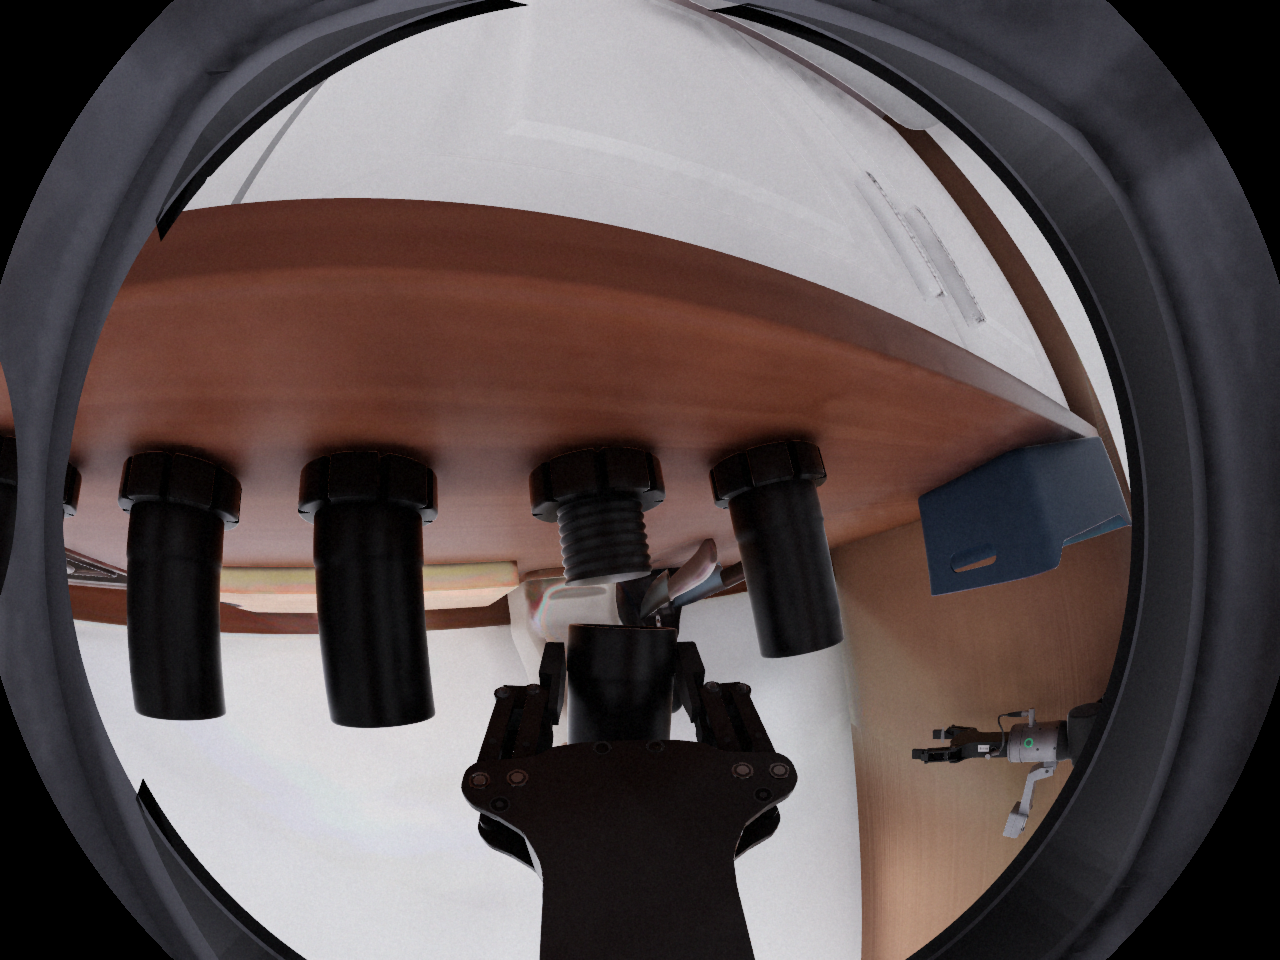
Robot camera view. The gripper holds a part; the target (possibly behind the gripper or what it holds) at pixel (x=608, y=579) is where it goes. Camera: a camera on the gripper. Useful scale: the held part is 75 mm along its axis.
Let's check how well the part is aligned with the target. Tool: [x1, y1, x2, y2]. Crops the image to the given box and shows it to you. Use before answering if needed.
[490, 520, 770, 800]
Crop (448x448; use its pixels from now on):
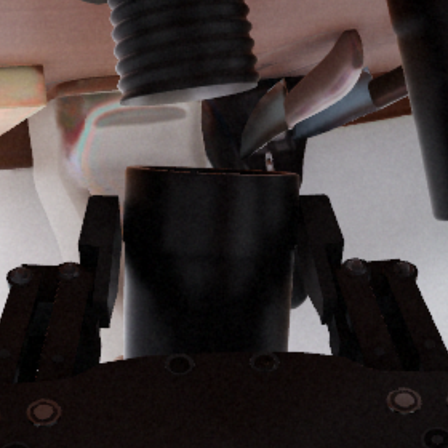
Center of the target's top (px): (189, 95)
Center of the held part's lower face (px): (212, 170)
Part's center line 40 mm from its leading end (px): (206, 325)
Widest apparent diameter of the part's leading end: 173 px
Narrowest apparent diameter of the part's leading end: 6 px
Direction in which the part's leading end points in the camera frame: [0.04, -0.96, 0.28]
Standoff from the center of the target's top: 1.93 cm
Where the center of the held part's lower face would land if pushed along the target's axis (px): (201, 94)
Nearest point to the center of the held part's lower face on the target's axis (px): (200, 172)
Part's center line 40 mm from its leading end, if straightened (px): (237, 324)

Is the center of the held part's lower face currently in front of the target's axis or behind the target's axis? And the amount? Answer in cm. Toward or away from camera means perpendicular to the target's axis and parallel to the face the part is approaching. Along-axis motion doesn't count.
Can't tell exactly from this view: probably between 1.00 cm in front and 0.80 cm behind. A closer look or another angle would help.

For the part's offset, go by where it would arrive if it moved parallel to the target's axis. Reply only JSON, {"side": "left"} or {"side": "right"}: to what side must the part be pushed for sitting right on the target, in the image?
{"side": "left"}

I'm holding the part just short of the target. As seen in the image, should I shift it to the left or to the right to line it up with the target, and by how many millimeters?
To the left, 3.0 mm

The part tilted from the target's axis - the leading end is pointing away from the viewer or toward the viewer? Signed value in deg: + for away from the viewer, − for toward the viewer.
-1
